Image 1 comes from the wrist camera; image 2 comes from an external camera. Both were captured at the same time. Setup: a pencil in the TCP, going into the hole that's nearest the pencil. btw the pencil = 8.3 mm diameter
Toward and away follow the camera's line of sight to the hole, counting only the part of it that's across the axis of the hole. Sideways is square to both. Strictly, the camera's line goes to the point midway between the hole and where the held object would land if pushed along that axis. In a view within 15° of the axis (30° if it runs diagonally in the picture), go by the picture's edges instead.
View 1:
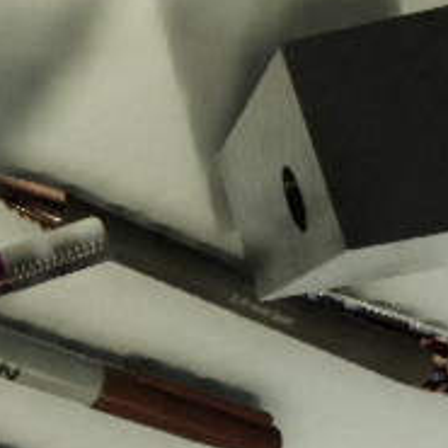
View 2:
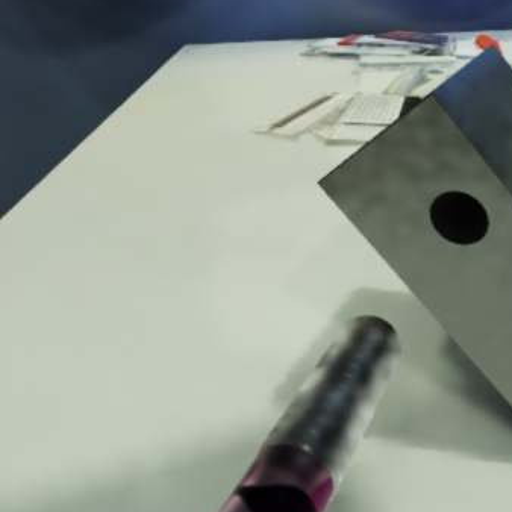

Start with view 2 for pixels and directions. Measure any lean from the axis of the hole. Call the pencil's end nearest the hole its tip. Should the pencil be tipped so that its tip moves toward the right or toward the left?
Its tip should move toward the right.
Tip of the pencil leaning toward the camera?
No
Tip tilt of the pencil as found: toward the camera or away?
As found, the tip is tilted 8° away from the camera.
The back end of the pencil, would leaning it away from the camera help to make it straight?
Yes
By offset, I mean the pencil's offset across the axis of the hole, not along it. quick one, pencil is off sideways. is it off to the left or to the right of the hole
to the left
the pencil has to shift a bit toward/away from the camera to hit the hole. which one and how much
away, 1 mm
